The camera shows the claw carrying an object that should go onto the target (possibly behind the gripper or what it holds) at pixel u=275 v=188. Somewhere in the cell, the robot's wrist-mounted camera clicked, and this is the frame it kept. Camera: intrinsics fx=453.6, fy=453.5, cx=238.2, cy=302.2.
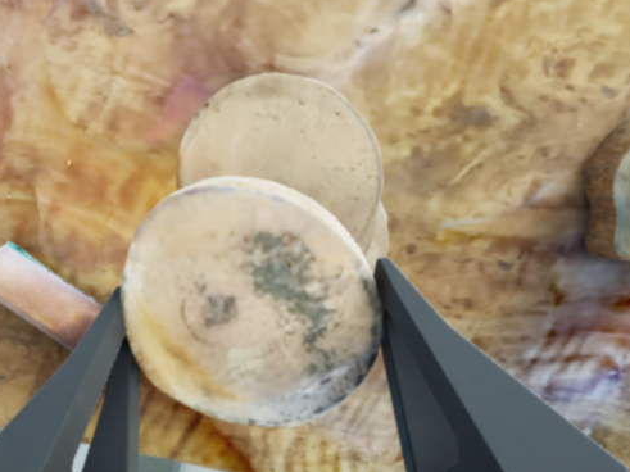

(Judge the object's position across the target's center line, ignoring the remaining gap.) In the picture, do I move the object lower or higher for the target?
Move it higher in the picture.

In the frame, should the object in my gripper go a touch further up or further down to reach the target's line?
up
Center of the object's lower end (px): [257, 289]
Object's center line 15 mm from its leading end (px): [257, 305]
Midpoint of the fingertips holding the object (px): [249, 284]
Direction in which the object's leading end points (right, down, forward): [0.03, -0.35, 0.94]
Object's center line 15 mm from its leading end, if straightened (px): [257, 303]
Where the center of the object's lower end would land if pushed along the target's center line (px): [257, 276]
